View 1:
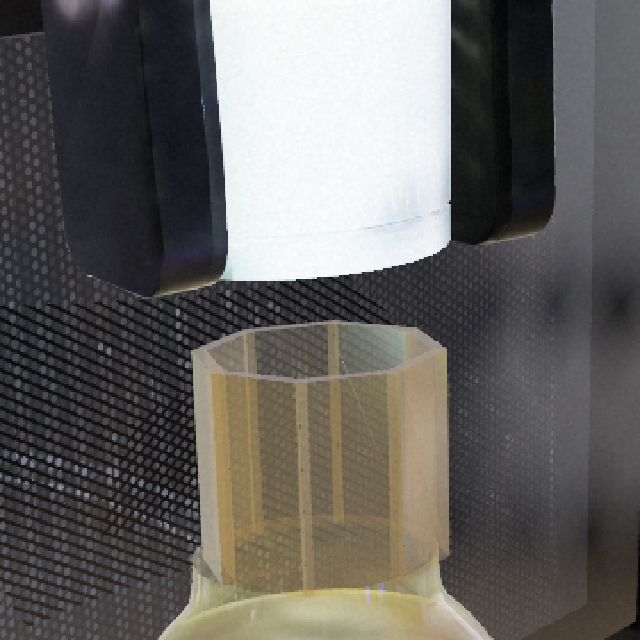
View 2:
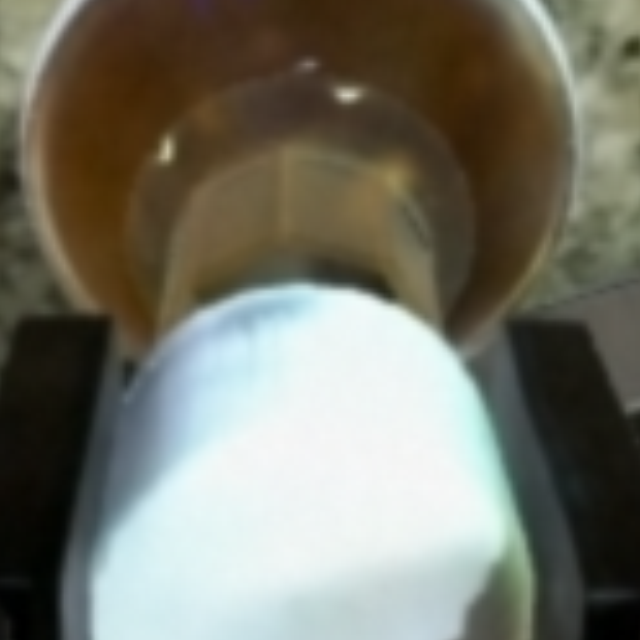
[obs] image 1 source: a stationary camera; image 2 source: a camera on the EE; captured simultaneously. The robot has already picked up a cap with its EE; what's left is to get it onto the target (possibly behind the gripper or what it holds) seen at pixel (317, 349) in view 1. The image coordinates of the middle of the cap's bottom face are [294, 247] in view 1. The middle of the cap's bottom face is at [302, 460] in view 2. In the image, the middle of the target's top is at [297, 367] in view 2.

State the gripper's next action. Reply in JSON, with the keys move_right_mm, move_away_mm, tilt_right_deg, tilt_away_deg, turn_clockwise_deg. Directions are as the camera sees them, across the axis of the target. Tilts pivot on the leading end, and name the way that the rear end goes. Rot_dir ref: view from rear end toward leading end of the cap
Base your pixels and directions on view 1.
{"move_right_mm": 2.0, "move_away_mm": -2.6, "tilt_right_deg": 1, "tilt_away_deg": 1, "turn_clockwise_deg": 0}
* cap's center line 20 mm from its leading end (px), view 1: [284, 38]
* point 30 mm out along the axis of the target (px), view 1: [306, 36]
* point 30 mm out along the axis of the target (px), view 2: [298, 572]
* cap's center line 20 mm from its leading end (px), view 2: [307, 608]
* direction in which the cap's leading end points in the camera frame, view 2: [-0.03, -0.39, 0.92]
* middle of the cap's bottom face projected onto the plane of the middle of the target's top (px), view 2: [301, 401]
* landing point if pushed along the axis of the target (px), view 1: [297, 344]
